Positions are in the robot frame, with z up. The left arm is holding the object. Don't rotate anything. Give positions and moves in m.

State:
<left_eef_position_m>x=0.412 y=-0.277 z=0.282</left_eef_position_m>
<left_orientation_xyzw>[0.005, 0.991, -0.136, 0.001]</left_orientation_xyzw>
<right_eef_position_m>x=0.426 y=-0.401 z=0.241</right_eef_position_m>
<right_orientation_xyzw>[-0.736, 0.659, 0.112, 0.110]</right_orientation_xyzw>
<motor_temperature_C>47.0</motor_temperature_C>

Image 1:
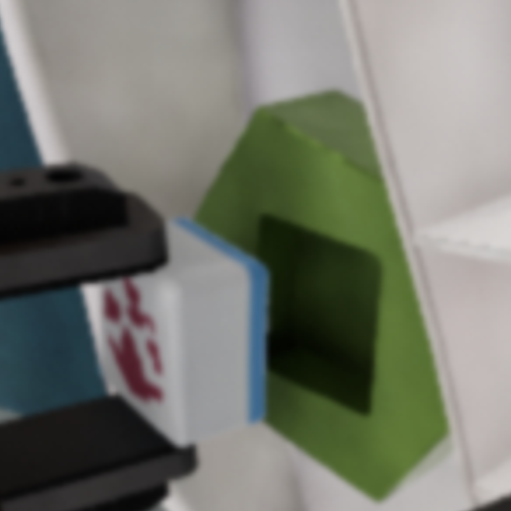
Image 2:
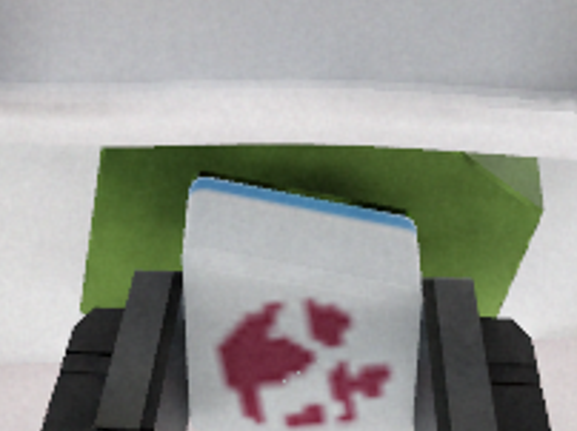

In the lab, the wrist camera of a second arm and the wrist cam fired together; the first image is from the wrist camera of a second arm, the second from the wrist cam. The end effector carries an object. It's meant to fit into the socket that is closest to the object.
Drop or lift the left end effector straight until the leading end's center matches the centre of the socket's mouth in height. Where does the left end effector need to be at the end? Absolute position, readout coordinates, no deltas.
x=0.412 y=-0.277 z=0.270
